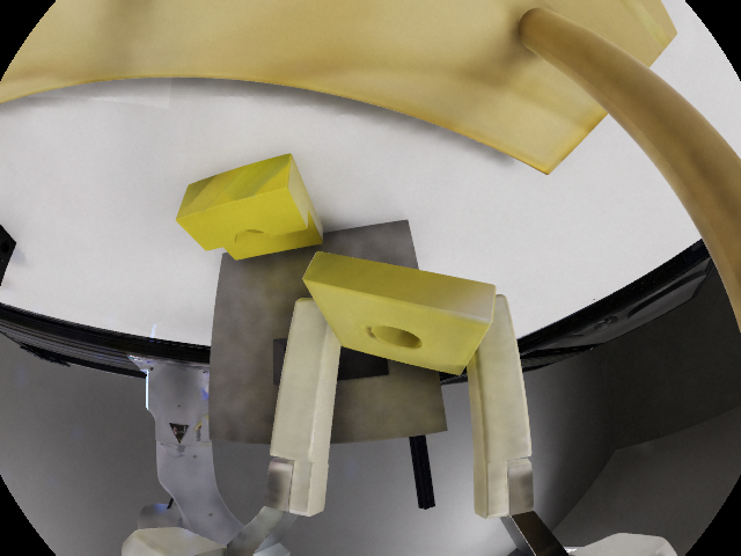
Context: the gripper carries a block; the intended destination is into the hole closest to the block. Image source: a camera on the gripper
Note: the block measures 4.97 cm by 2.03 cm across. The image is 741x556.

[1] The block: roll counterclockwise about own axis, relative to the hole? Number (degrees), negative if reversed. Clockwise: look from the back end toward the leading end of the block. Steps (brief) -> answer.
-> Across its leading end, its midline runs from [349, 325] to [465, 352]
Matched to the hole, that would run from [345, 346] to [464, 329]
So it's rolled about 23° clockwise
Answer: -23
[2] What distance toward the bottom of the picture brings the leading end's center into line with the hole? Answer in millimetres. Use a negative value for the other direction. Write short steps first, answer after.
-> Leading end at [405, 339], hole at [327, 357]
Gap along the axis ≈ 2.8 mm
Pushed straight in, it lands at [405, 340]
Its miss has a component of 14.5 px toward the top of the picture
Scale that way ≈ 2.31 px/mm
Offset = 14.5 / 2.31 = 6.3 mm
Answer: 6.3
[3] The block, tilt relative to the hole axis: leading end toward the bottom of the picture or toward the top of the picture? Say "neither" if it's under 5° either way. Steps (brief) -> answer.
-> Leading end at [405, 339]
50 mm back along its center line: [402, 267]
If it were straight, that would be at [403, 287]
The difference has a component of 21.0 px toward the top of the picture
At about 3.53 px/mm, that's 21.0 / 3.53 = 5.9 mm
Its back end leans asin(5.9 / 50) = 7° that way, so its leading end points toward the bottom of the picture
Answer: down
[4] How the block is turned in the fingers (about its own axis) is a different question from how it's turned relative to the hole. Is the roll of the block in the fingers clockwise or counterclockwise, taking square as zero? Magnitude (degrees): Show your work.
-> Across its leading end, its midline runs from [349, 325] to [465, 352]
Square in the fingers, that would run from [345, 339] to [465, 336]
So it's rolled about 16° clockwise
Answer: clockwise, 16°
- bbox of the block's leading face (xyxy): [341, 304, 469, 375]
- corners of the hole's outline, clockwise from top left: [273, 339], [383, 325], [389, 374], [273, 385]
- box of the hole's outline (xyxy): [273, 325, 389, 385]
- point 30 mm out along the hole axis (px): [303, 338]
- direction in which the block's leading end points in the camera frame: [0.12, 0.55, 0.82]
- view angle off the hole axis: 19°
